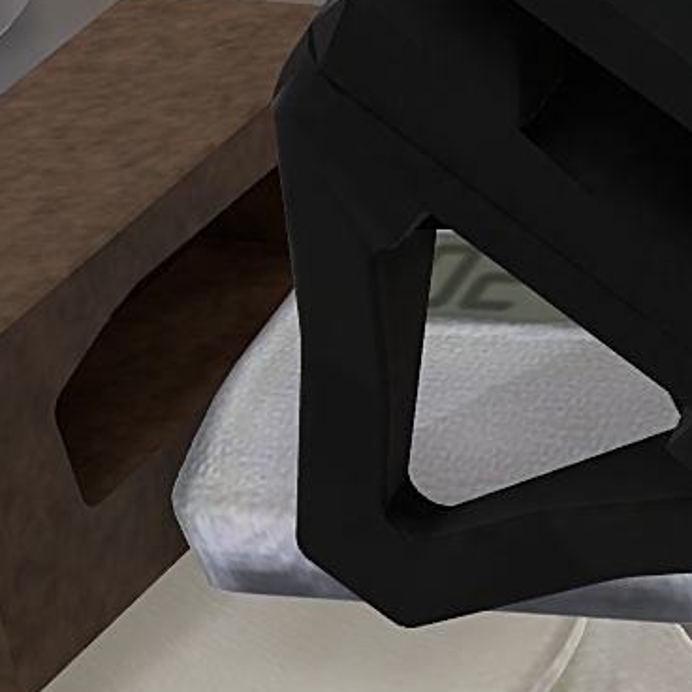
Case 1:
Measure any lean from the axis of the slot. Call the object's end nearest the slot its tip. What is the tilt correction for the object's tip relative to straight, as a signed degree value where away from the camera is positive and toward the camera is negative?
+3°
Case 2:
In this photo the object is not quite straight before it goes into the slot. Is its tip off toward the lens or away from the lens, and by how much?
Toward the lens, 3°
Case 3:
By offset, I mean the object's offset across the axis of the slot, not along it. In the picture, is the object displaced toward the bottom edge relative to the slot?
Yes
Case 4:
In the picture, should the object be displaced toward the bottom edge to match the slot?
No
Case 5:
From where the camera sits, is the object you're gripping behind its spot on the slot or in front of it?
Behind
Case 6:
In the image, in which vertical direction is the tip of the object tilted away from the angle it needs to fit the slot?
Down
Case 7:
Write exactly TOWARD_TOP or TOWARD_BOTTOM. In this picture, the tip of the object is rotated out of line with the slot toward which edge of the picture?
TOWARD_BOTTOM
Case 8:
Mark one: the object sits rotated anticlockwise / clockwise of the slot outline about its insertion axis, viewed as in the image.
anticlockwise
